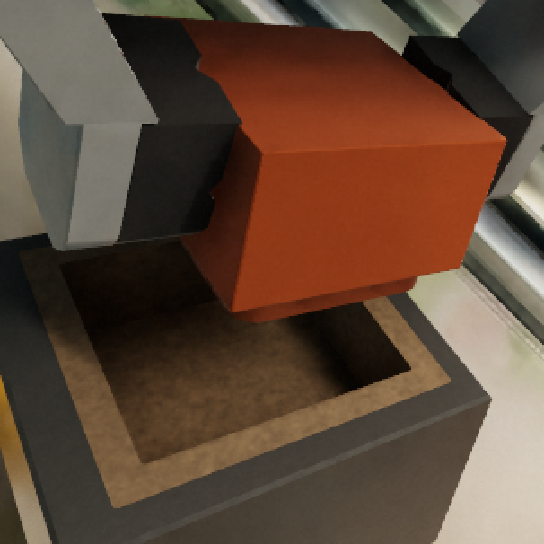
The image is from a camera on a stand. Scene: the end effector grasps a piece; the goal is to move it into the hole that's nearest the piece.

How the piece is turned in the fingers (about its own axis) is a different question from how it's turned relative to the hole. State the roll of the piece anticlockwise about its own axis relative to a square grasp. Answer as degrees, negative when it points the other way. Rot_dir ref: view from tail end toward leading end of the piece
0

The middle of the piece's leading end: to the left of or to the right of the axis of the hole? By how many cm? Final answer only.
right, 0.58 cm

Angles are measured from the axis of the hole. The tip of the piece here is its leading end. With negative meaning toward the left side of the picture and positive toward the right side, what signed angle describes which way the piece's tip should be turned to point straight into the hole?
+4°

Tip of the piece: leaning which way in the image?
Left

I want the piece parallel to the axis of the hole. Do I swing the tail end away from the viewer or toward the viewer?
toward

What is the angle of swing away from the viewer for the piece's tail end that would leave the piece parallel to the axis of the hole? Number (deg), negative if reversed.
-5

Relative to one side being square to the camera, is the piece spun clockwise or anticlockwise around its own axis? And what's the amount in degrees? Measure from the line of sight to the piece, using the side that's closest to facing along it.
anticlockwise, 34°

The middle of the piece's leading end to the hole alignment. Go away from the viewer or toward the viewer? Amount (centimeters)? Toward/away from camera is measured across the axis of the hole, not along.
toward, 0.05 cm
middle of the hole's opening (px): (236, 317)
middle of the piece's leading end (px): (289, 246)
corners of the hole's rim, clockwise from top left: (58, 263), (299, 217), (412, 369), (141, 465)
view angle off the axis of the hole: 45°
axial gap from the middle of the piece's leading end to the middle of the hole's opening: 1.33 cm
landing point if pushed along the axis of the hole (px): (279, 318)
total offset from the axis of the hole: 0.59 cm
